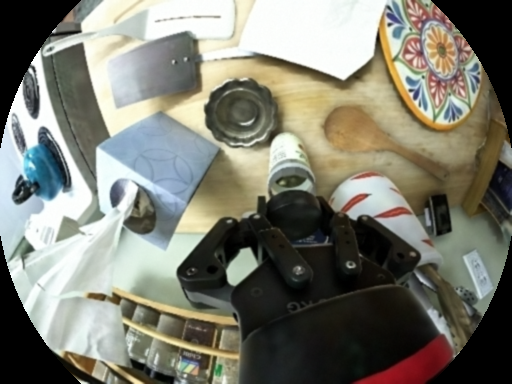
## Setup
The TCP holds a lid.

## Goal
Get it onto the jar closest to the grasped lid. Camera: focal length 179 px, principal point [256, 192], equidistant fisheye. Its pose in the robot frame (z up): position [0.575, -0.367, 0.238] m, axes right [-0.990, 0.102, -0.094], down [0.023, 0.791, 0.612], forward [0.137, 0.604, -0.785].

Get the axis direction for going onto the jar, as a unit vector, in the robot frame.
[0.00, 0.00, -1.00]

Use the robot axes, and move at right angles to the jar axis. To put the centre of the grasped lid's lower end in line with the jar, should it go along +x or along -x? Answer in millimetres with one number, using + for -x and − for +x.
1.3

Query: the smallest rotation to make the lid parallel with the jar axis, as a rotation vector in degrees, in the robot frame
[2, 5, 0]

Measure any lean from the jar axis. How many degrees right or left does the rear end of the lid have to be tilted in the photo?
4° left.

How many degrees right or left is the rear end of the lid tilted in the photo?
4° right.

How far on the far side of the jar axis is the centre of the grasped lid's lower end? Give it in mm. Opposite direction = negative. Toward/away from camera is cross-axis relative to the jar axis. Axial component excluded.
8.9

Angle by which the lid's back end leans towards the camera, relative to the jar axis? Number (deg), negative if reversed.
-2

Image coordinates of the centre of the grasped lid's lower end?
[291, 211]

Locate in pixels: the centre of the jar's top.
[292, 193]

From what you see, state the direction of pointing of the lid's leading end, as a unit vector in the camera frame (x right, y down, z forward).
[0.01, -0.64, 0.77]

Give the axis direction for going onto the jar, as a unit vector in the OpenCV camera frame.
[0.09, -0.61, 0.79]

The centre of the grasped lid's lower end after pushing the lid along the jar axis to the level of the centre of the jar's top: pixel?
[290, 200]

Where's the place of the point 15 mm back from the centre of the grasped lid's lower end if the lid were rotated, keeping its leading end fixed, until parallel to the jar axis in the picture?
[292, 224]

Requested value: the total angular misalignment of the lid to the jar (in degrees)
5 degrees
